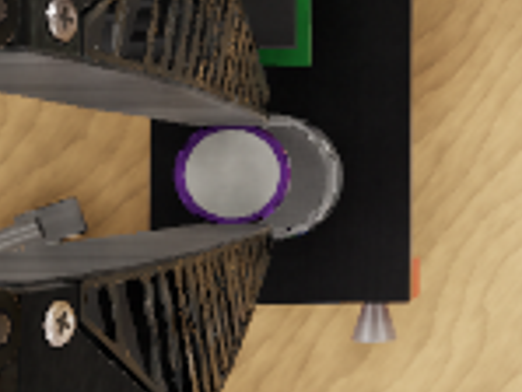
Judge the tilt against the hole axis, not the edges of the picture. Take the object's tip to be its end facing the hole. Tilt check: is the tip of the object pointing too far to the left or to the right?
left

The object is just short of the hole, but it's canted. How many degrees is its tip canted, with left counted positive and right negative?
+13°

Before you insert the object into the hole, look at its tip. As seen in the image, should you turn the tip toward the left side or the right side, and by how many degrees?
The right side, 13 degrees

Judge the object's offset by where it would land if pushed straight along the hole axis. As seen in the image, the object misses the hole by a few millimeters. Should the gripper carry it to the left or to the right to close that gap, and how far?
To the right, 3.1 mm
